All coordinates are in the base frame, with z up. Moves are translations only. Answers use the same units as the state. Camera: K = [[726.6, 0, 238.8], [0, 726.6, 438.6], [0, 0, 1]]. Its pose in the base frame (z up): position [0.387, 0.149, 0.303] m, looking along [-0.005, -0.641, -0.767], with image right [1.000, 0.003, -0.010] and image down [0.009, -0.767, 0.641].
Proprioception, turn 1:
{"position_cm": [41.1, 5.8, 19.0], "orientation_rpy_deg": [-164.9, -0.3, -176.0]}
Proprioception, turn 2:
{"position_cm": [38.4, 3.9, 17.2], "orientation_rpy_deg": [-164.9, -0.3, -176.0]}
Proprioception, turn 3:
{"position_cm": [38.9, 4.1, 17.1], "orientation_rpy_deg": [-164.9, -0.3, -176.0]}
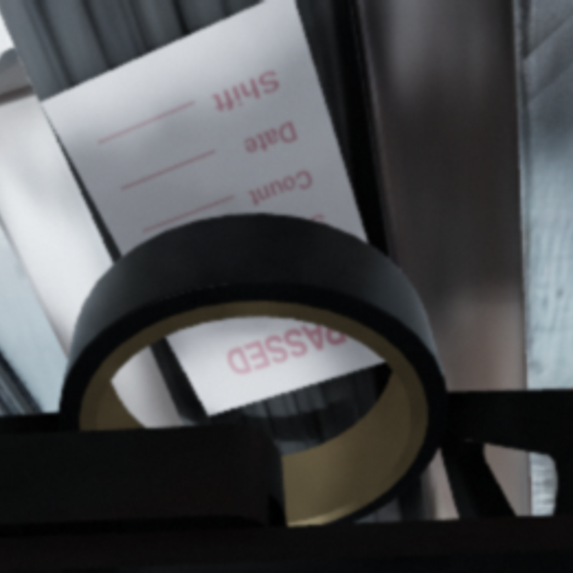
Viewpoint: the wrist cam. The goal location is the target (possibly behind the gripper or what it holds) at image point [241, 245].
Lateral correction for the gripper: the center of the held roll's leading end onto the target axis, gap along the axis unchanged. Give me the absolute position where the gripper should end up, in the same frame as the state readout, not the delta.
[38.6, 6.4, 17.1]

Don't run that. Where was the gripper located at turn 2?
[38.4, 3.9, 17.2]

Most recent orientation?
[-164.9, -0.3, -176.0]

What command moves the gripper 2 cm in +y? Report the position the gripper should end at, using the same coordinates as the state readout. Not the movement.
[38.9, 6.1, 17.1]
